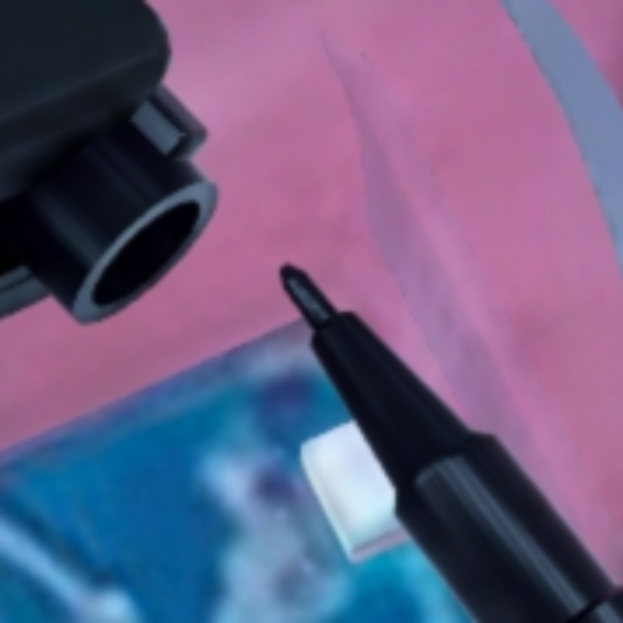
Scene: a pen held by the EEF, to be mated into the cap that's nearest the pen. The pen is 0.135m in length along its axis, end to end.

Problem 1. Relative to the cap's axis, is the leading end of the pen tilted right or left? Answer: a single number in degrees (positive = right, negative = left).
+6

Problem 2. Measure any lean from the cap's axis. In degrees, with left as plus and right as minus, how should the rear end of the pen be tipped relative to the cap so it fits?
-6°

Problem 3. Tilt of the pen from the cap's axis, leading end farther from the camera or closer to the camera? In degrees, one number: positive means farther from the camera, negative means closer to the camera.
-10

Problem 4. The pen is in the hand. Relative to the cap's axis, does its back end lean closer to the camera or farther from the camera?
farther

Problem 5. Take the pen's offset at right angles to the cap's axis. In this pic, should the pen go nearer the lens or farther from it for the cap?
Nearer

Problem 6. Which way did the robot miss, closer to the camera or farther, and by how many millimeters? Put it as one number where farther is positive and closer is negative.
+6.5 mm

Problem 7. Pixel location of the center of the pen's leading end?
(283, 266)

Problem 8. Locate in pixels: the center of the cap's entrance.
(144, 252)

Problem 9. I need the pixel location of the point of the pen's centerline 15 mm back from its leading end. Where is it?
(444, 474)

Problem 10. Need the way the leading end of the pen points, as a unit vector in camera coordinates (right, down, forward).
[-0.61, -0.79, 0.10]

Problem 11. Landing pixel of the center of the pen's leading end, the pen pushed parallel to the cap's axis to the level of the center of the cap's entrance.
(235, 216)

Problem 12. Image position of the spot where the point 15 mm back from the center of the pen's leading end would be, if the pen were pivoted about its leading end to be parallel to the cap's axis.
(458, 451)

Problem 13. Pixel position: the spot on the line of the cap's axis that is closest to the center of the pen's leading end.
(192, 303)
